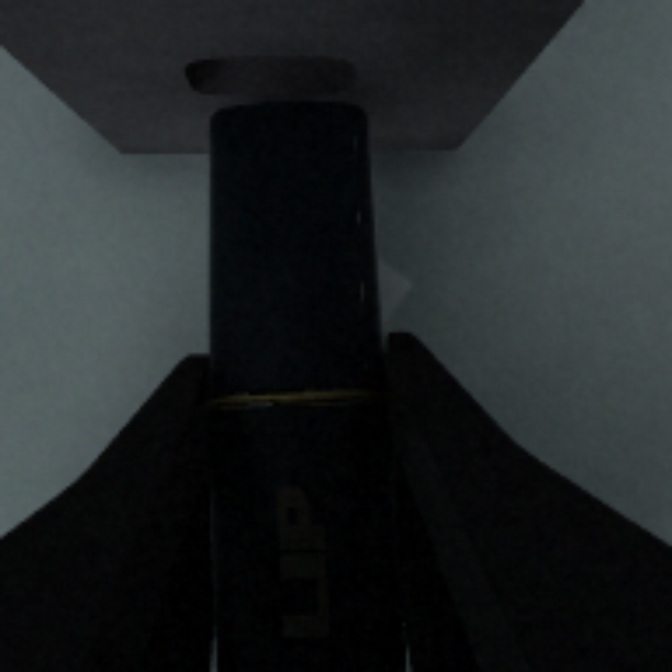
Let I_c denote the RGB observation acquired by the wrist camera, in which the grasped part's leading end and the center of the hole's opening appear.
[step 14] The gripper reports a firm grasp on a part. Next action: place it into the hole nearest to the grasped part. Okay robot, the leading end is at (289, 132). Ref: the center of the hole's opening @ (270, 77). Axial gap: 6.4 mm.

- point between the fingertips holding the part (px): (298, 382)
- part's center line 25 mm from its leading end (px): (295, 315)
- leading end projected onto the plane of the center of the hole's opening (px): (288, 85)
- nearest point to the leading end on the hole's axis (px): (271, 125)
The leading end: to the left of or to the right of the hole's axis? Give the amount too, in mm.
2.4 mm right
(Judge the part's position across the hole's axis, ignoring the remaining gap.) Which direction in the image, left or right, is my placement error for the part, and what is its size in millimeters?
Right, 2.4 mm
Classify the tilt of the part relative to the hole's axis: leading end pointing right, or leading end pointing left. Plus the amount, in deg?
1° left
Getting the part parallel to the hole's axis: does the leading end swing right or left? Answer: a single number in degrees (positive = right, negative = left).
1
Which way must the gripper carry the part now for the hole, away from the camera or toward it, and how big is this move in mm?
Toward the camera, 4.6 mm.
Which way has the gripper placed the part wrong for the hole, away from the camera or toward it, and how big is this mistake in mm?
Away from the camera, 4.6 mm.
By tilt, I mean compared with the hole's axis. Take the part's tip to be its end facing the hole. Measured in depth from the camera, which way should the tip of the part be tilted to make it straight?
Toward the camera
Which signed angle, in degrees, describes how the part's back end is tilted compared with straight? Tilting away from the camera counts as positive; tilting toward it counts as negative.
-15°
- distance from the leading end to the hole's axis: 5.2 mm
